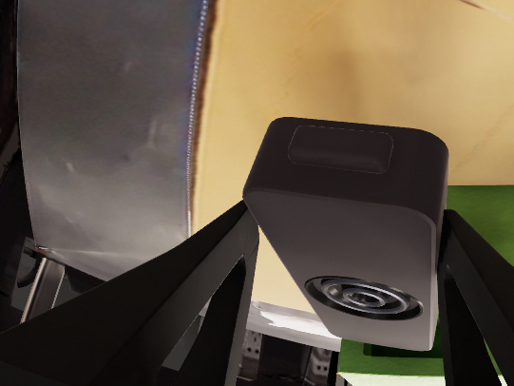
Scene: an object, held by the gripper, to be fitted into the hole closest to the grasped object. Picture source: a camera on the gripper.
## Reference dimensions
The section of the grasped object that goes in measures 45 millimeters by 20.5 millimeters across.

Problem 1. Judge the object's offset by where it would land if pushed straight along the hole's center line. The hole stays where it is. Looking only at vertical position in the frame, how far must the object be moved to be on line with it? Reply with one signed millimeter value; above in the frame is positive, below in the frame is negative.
-3.9 mm

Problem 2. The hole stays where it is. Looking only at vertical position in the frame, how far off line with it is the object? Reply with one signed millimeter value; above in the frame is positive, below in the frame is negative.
+3.9 mm

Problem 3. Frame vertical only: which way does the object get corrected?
Toward the bottom

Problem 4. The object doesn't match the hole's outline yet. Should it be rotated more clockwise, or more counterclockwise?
It should be rotated more counterclockwise.

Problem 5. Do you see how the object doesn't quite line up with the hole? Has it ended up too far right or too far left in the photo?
It's ended up too far left.

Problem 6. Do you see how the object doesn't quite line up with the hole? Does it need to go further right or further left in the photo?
It needs to go further right.

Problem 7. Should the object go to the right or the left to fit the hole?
It should go to the right.

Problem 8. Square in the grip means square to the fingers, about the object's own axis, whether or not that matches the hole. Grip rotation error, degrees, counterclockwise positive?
-10.1°

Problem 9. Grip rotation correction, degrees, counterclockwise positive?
+10.1°
